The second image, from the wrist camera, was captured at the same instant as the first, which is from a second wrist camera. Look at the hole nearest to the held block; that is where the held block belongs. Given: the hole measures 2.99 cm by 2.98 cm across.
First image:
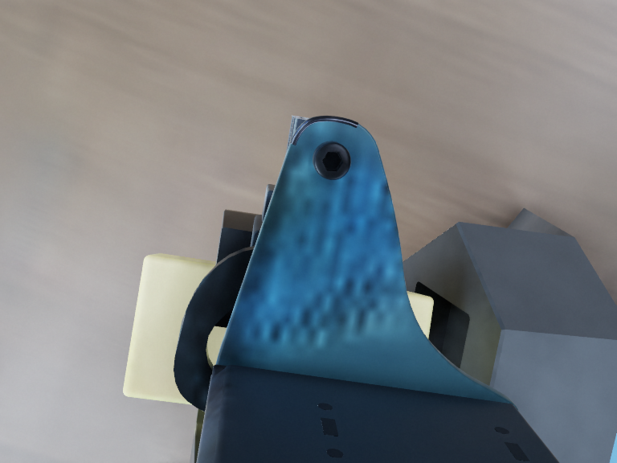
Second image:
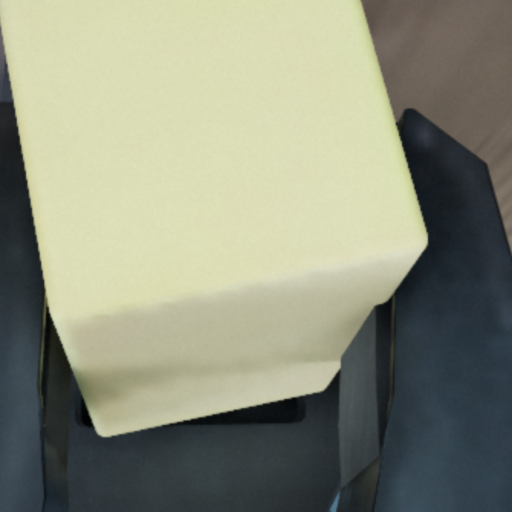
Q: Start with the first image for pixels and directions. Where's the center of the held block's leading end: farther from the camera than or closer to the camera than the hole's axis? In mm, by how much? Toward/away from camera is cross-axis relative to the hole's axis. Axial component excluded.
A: 0 mm
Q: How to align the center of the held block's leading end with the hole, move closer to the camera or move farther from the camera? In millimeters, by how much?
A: 0 mm
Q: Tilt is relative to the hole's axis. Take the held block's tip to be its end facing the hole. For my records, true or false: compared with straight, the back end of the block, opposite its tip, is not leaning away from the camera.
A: False
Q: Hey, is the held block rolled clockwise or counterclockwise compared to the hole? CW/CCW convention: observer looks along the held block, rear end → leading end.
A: Counterclockwise
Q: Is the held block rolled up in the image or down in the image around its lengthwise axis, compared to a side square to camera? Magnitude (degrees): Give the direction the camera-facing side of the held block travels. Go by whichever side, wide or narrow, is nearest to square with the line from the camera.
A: Down, 7 degrees
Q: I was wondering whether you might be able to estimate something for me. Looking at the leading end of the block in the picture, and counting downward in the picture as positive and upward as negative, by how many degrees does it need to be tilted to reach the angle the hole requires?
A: -3°
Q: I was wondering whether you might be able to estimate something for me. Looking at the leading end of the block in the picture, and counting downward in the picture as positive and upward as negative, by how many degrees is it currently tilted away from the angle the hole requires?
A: +3°
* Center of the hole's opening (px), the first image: (429, 357)
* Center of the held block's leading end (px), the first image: (408, 355)
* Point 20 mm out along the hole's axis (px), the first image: (348, 351)
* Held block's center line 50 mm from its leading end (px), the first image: (193, 325)
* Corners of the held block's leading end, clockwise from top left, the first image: (401, 289), (436, 297), (416, 434), (384, 403)
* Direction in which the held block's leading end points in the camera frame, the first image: [0.98, 0.15, 0.12]
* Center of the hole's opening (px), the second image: (189, 308)
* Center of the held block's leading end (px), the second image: (190, 301)
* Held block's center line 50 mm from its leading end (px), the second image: (201, 159)
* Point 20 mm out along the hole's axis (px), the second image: (191, 291)
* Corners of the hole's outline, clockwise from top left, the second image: (76, 198), (298, 195), (306, 422), (74, 427)
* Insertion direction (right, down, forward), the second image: [-0.05, 0.20, 0.98]
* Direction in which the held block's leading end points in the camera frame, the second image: [-0.06, 0.34, 0.94]
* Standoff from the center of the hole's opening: 5 mm
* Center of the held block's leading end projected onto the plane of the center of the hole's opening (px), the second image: (190, 306)
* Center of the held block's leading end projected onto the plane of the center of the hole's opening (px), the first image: (428, 356)
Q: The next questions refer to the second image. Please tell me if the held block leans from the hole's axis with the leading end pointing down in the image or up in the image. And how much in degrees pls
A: Down, 8 degrees
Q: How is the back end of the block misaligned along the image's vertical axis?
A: Tilted up
